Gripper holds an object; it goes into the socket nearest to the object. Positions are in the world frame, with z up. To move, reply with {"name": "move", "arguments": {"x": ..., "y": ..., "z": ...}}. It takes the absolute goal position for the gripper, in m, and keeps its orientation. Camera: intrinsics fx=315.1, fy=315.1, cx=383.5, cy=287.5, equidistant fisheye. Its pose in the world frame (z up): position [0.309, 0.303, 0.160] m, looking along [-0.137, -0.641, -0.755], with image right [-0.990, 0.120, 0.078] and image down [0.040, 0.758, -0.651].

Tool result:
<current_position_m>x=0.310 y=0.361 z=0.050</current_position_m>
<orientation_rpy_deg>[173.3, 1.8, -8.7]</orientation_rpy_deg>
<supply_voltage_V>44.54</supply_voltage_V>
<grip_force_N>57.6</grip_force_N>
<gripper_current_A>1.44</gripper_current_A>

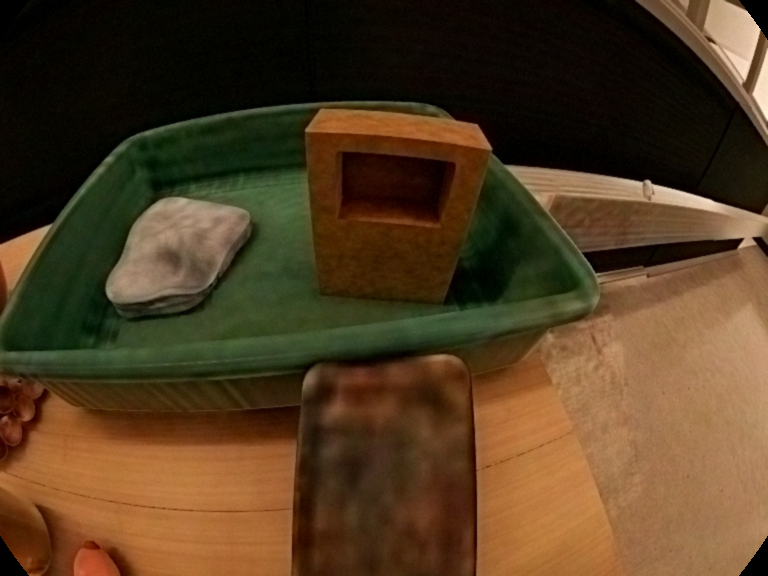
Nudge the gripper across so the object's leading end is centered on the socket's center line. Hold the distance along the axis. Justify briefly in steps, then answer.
Now at x=0.310 y=0.361 z=0.050
Move by x=0.004 y=-0.001 z=0.021
x: 0.310 + 0.004 = 0.314
y: 0.361 - 0.001 = 0.360
z: 0.050 + 0.021 = 0.071
Answer: {"name": "move", "arguments": {"x": 0.314, "y": 0.360, "z": 0.071}}

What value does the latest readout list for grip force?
57.6 N
